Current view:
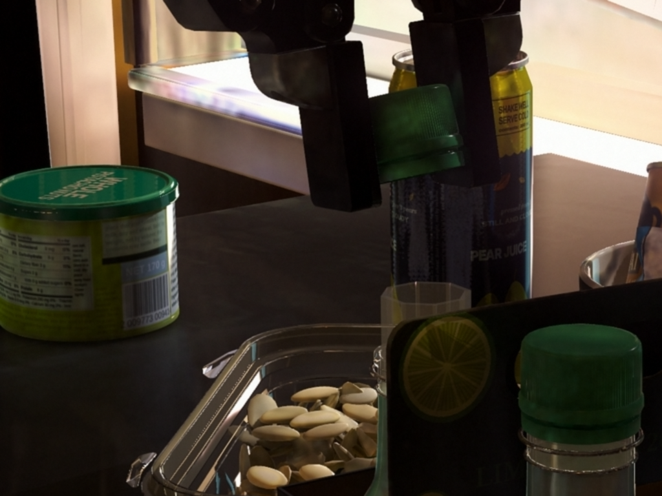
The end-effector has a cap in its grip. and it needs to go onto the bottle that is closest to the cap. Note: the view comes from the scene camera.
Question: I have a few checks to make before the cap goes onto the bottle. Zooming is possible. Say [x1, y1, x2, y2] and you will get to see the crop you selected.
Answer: [250, 70, 540, 360]
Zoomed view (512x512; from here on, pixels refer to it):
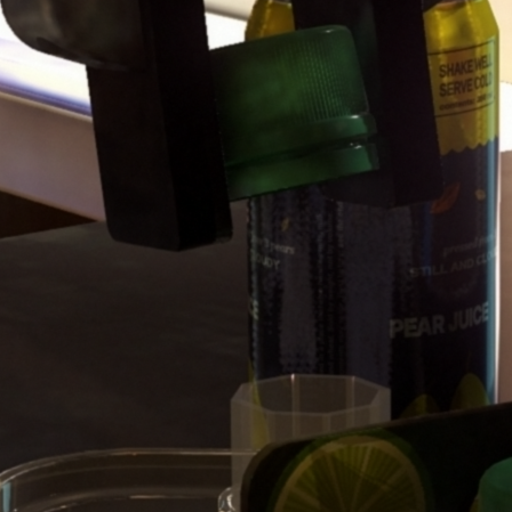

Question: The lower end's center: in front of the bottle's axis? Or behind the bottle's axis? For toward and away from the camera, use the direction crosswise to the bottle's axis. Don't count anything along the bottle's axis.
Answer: behind

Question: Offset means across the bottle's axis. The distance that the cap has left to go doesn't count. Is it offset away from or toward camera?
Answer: Away

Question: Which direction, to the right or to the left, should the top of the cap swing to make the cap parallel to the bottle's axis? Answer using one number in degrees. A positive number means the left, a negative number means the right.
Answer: -11

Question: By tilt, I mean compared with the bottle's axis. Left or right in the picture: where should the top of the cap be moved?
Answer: Right

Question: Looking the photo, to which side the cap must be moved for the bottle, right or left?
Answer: Right

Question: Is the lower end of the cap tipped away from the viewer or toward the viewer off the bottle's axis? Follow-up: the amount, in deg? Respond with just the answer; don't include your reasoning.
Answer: 14 degrees toward
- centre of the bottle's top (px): (310, 394)
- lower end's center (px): (284, 189)
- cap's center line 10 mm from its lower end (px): (268, 113)
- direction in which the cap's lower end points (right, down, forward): [0.21, 0.98, 0.01]
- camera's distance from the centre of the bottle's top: 54.8 cm
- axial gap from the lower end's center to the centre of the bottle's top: 26.5 mm
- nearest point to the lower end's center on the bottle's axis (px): (308, 193)
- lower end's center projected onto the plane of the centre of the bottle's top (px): (287, 389)
